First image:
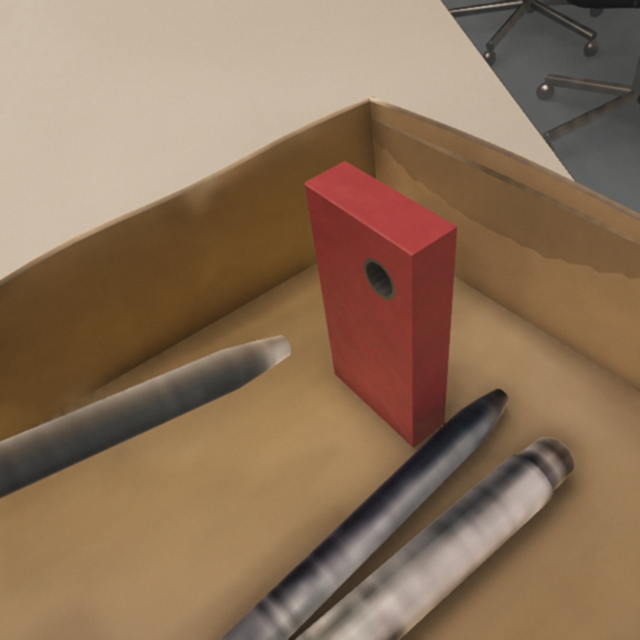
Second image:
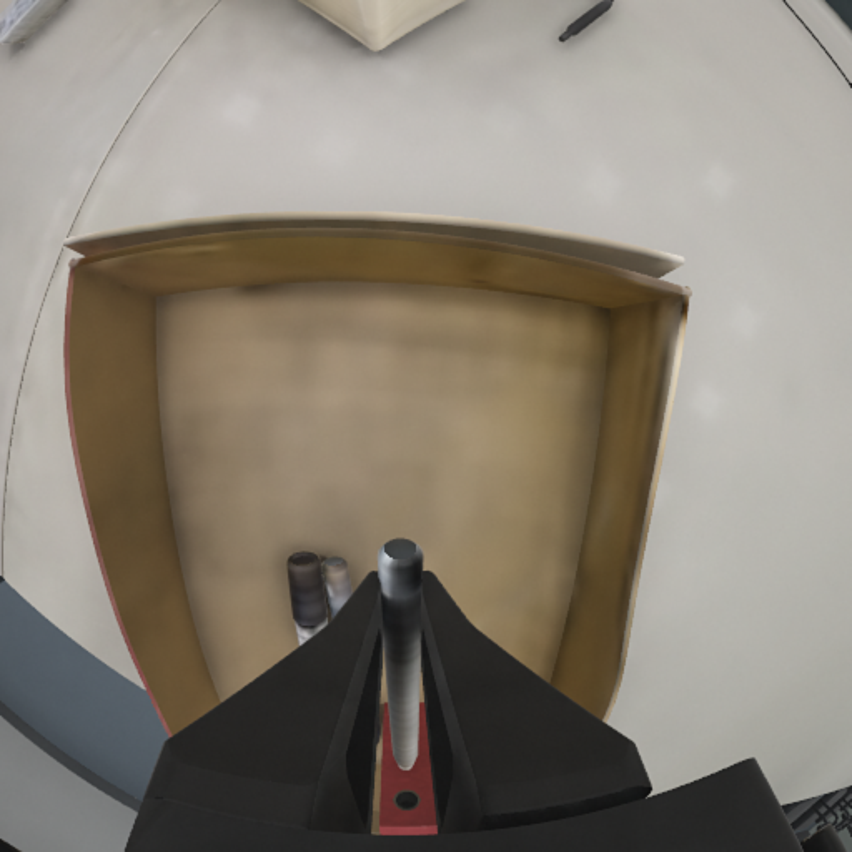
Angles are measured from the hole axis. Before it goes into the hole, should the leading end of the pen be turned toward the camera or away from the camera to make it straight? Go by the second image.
toward

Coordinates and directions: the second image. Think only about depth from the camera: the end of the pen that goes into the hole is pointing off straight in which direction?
Away from the camera

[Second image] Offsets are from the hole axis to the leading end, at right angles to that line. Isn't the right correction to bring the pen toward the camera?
Yes
